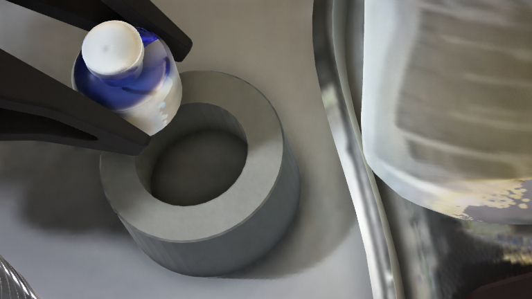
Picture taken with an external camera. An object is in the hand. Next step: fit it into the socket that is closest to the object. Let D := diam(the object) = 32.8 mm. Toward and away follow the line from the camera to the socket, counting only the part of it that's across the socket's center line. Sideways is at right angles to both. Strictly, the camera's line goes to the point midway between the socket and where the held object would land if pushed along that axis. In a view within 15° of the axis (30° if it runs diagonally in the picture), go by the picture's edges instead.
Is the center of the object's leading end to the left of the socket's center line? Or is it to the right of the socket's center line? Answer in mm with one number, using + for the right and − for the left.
-7.3
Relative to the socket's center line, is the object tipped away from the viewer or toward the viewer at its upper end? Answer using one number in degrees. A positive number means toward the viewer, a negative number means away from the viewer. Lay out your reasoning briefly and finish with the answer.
If it were straight, the object would be seen about 31° from end-on
It's seen about 28° from end-on
Its upper end leans 31 - 28 = 3° toward the viewer, so its leading end points away from the viewer
So: +3
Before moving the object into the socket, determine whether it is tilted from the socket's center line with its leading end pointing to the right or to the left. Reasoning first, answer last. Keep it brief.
Leading end at (132, 94)
30 mm back along its center line: (112, 53)
If it were straight, that would be at (106, 50)
The difference has a component of 4.3 px to the right
At about 3.31 px/mm, that's 4.3 / 3.31 = 1.3 mm
Its upper end leans asin(1.3 / 30) = 2° that way, so its leading end points to the left
So: Left
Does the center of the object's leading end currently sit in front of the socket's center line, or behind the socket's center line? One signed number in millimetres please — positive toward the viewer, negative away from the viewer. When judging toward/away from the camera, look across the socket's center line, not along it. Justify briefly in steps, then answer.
Leading end at (132, 94), socket at (190, 153)
Gap along the axis ≈ 19.6 mm
Pushed straight in, it lands at (147, 121)
Its miss has a component of 48.9 px away from the viewer
Scale that way ≈ 2.65 px/mm
Offset = 48.9 / 2.65 = 18.5 mm
So: -18.5
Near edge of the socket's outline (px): (216, 198)
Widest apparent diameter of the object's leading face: 102 px
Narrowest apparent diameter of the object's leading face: 89 px
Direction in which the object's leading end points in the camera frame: [0.12, 0.39, 0.91]
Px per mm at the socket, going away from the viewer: 2.7
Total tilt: 5°
